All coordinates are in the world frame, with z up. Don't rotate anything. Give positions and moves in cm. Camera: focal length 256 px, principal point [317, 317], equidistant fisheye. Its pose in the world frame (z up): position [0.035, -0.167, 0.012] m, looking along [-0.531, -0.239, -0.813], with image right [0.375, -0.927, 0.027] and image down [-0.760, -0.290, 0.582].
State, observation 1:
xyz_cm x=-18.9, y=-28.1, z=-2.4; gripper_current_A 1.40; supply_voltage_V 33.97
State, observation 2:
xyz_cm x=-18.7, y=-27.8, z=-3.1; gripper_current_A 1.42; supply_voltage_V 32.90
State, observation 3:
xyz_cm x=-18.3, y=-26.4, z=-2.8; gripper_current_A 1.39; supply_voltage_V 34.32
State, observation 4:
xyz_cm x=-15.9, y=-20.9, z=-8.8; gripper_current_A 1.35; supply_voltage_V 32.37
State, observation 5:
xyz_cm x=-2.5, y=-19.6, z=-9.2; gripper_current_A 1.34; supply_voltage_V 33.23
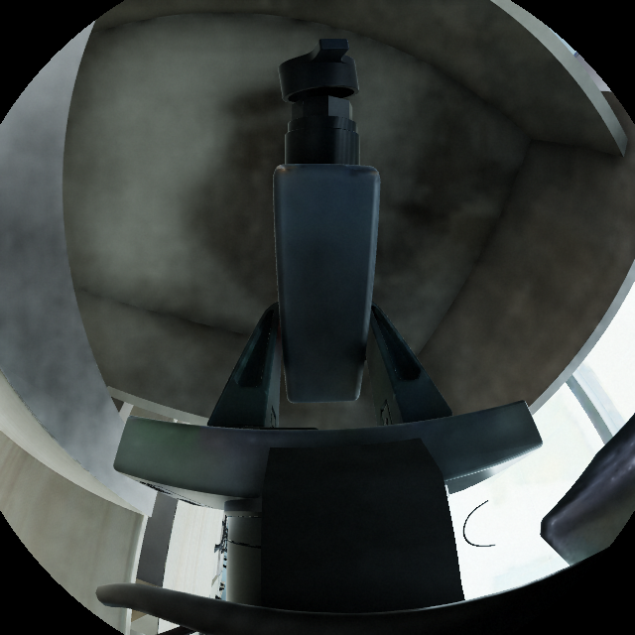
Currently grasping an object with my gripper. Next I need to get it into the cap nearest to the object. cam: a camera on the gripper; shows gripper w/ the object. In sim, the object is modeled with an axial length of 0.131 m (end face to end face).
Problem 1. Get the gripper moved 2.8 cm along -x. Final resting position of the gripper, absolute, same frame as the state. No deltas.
x=-5.3, y=-19.6, z=-9.2
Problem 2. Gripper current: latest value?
1.34 A
